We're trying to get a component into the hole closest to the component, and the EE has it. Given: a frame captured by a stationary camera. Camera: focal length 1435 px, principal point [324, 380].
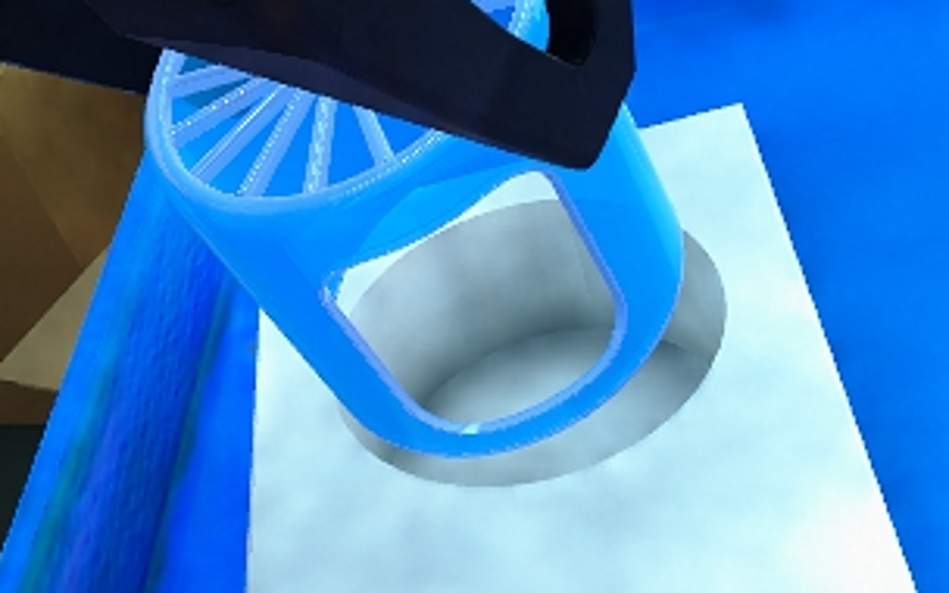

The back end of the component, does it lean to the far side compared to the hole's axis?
no
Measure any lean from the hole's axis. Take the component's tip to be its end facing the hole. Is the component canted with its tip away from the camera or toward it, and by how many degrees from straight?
Tip away from the camera, 9°
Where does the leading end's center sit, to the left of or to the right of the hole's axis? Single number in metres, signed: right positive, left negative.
-0.0019
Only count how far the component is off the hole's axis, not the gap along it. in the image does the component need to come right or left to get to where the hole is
right
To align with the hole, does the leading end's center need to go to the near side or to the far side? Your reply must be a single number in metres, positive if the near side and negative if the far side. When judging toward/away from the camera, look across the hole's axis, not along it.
-0.0024
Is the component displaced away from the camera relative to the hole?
No
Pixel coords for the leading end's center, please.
[494, 288]
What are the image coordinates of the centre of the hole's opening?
[521, 330]
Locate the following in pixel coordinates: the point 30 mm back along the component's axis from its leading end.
[413, 163]
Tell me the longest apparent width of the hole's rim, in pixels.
405 px
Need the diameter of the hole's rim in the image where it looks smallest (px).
274 px
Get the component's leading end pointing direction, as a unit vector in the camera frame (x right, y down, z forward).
[0.44, 0.50, 0.74]
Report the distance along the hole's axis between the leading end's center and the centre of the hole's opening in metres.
0.0119 m
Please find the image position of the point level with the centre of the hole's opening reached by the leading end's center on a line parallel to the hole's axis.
[512, 344]
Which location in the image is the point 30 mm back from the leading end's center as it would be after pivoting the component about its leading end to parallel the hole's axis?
[440, 127]
